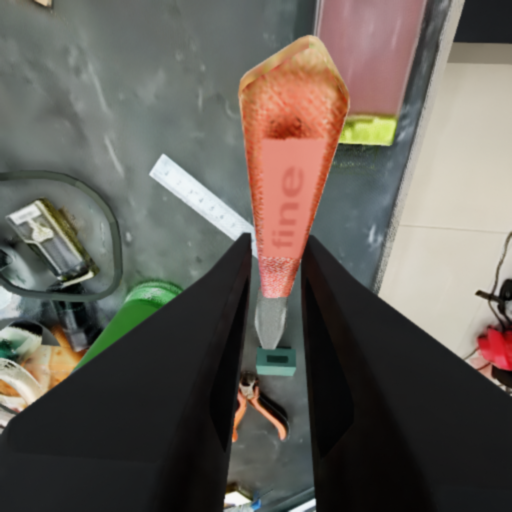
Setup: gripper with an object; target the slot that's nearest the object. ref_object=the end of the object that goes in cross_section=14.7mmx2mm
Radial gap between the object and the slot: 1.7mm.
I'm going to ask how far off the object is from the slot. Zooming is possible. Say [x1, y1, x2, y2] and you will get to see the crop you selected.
[220, 300, 320, 400]
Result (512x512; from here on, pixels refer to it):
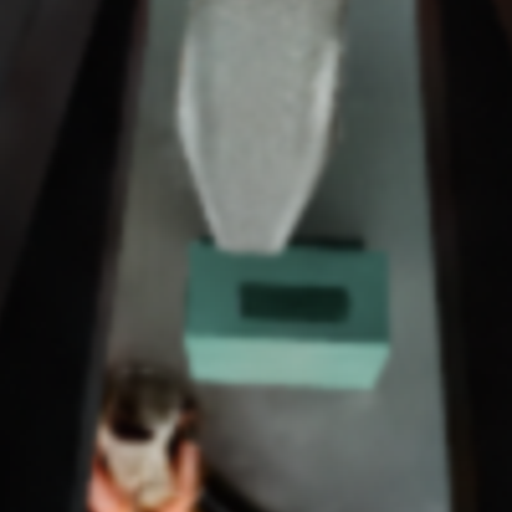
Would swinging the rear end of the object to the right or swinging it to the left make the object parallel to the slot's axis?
Left
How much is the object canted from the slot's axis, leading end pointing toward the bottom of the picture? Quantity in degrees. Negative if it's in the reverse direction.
1
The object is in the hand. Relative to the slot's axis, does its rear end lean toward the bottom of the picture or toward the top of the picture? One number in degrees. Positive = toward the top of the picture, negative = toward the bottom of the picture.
1
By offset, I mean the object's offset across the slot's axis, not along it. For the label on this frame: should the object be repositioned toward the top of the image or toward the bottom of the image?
Bottom
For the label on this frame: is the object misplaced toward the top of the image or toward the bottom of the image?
Top
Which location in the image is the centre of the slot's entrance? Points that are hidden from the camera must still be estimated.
(292, 303)
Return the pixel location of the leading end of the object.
(249, 247)
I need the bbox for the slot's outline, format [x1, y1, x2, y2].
[234, 282, 350, 323]
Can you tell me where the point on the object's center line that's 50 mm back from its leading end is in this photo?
(260, 126)
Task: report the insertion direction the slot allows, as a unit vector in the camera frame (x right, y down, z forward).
[0.04, 0.54, 0.84]
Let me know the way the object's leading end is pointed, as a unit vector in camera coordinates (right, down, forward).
[0.01, 0.55, 0.83]
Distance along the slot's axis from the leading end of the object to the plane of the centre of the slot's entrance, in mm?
Can't tell exactly when looking along the axis: roughly 7 to 31 mm. A side view would help.
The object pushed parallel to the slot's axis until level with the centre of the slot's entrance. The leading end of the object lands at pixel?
(249, 287)
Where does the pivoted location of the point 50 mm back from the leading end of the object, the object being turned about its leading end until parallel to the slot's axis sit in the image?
(248, 134)
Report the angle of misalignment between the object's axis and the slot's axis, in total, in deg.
2°
